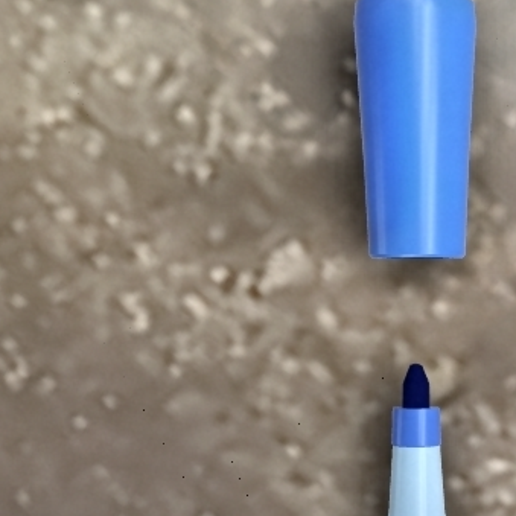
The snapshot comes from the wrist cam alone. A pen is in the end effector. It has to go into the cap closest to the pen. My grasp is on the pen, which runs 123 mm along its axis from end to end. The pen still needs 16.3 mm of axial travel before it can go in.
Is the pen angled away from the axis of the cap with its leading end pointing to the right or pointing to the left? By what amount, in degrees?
0°

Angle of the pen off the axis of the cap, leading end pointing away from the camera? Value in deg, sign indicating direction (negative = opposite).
5

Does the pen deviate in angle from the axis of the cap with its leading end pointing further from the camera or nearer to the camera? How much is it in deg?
5° further

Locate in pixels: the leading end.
(415, 363)

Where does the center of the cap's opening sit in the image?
(417, 258)

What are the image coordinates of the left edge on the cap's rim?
(379, 258)

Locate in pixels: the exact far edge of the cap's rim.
(417, 258)

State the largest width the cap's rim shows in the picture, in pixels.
73

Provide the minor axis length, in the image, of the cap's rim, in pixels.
2

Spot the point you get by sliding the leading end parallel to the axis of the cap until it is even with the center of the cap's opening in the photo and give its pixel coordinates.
(414, 258)
